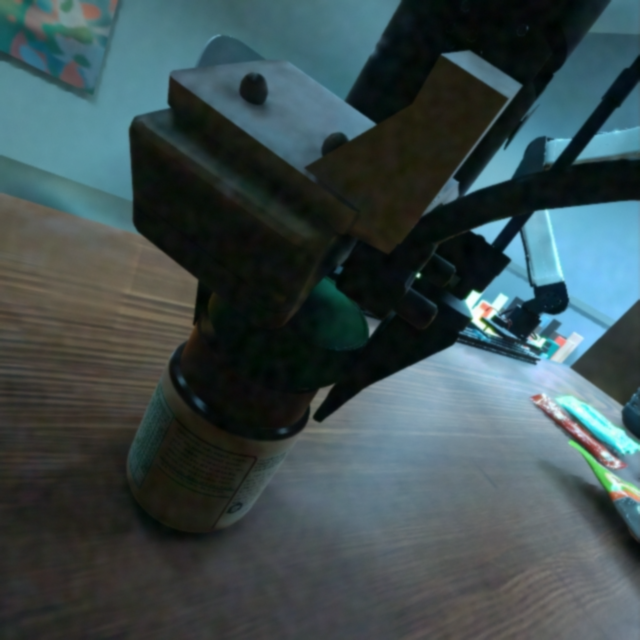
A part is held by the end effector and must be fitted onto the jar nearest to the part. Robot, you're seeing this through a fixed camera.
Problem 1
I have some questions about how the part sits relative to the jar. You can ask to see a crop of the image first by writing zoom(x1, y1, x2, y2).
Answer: zoom(130, 210, 370, 450)
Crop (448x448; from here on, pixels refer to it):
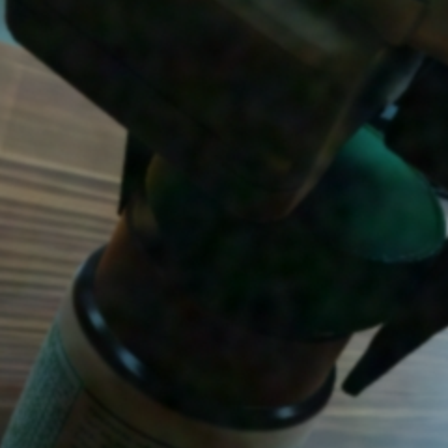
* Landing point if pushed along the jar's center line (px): [272, 243]
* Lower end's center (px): [283, 224]
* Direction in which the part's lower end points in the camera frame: [-0.49, 0.74, 0.46]
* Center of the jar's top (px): [251, 253]
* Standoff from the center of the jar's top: 5.7 mm

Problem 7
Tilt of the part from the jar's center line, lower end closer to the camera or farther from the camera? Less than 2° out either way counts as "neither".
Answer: Farther

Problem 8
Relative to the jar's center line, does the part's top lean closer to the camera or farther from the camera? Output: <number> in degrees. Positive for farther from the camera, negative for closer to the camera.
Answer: -8
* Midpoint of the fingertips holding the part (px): [245, 289]

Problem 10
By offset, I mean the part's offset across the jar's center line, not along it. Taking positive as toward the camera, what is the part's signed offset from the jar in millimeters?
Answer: -9.6 mm

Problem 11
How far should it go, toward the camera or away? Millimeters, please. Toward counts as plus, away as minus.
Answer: +9.6 mm
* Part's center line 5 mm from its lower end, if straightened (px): [292, 207]
